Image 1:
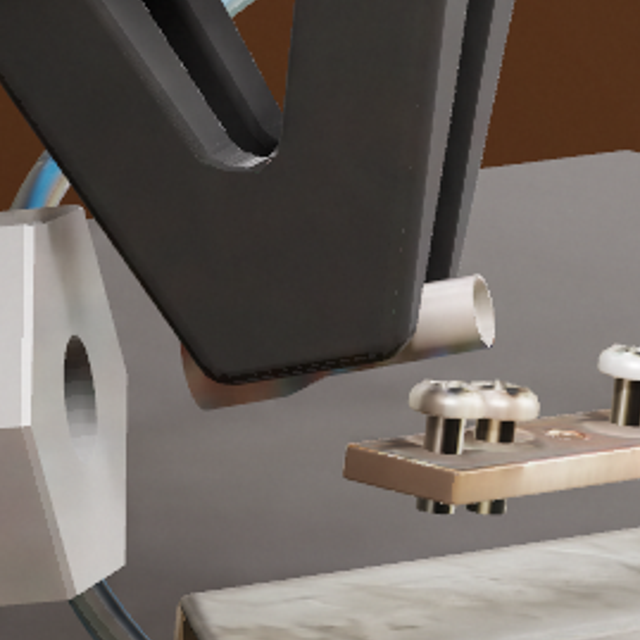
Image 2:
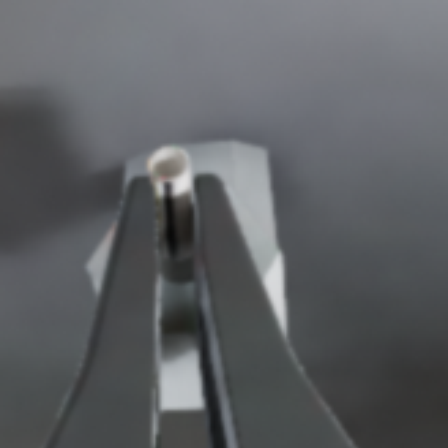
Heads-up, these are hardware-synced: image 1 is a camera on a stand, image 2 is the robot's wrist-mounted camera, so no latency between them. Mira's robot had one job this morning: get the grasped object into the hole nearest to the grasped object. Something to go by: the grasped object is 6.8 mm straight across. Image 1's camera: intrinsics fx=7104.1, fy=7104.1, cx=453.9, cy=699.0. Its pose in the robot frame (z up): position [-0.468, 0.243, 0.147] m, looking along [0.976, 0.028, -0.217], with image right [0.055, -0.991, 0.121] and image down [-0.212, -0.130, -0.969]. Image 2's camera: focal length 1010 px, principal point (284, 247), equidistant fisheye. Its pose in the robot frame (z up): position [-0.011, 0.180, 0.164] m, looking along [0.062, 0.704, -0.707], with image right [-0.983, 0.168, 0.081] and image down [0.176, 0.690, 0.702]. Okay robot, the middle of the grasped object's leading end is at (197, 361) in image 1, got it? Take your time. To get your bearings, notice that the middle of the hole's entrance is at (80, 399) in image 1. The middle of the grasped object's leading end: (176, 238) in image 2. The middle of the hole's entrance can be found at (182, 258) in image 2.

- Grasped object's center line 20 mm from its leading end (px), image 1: (474, 312)
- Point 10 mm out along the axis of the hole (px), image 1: (221, 386)
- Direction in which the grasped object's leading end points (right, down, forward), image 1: [-0.95, 0.15, 0.28]
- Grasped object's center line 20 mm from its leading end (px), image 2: (169, 166)
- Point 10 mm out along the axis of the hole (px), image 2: (174, 222)
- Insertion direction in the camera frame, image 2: [0.03, 0.52, 0.85]
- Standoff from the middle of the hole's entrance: 8.6 mm
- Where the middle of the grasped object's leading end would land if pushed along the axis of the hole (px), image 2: (183, 268)
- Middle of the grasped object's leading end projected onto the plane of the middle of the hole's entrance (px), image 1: (76, 372)
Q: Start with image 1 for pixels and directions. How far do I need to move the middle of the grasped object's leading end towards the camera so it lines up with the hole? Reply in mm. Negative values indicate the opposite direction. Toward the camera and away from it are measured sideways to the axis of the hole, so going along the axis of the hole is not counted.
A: -0.2
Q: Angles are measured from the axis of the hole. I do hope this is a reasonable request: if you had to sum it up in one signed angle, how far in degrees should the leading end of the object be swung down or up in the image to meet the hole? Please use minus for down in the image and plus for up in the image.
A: +5°
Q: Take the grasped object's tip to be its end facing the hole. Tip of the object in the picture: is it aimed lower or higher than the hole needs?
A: lower
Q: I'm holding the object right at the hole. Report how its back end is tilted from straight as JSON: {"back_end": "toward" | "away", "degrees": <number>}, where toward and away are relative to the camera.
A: {"back_end": "toward", "degrees": 5}
